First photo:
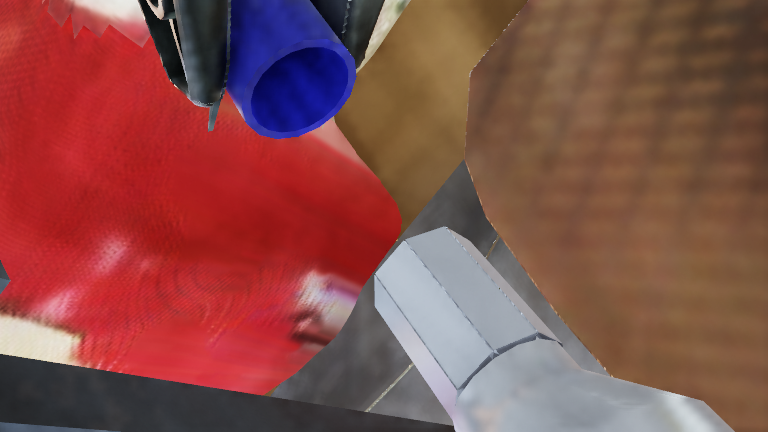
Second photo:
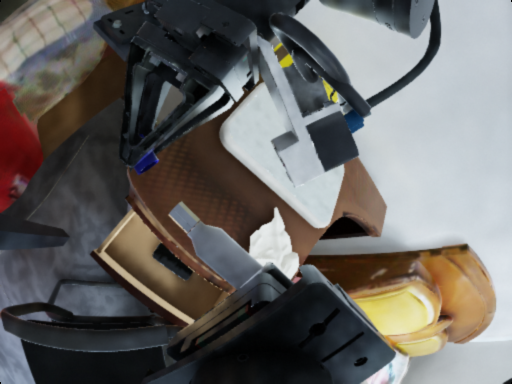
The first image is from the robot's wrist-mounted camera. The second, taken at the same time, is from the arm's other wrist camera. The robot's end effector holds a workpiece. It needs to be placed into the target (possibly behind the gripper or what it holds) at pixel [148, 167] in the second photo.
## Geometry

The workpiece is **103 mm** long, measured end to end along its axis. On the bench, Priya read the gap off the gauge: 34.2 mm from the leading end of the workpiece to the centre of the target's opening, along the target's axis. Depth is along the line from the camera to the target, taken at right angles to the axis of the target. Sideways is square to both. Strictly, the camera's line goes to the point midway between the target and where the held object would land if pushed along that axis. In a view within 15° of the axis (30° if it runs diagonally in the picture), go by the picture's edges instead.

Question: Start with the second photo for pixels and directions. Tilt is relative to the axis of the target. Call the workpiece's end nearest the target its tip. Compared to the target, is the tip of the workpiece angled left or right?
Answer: Left.
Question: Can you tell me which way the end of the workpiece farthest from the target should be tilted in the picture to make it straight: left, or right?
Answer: Left
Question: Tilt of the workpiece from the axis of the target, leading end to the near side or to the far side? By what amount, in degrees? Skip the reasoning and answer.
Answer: far side, 10°
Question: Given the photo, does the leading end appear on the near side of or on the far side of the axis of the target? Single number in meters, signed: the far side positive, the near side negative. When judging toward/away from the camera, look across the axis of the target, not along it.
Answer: 0.0002
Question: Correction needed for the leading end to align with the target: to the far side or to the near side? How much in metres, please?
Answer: near side, 0.0002 m
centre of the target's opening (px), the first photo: [300, 91]
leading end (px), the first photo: [422, 273]
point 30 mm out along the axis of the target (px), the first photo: [404, 246]
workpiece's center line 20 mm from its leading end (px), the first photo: [519, 395]
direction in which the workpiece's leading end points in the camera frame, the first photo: [-0.45, -0.56, 0.69]
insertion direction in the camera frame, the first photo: [-0.48, -0.72, 0.50]
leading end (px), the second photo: [175, 208]
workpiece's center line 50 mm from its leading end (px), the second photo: [226, 257]
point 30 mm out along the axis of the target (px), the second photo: [171, 203]
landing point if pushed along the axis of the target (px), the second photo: [148, 167]
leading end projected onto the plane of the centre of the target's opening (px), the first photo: [300, 92]
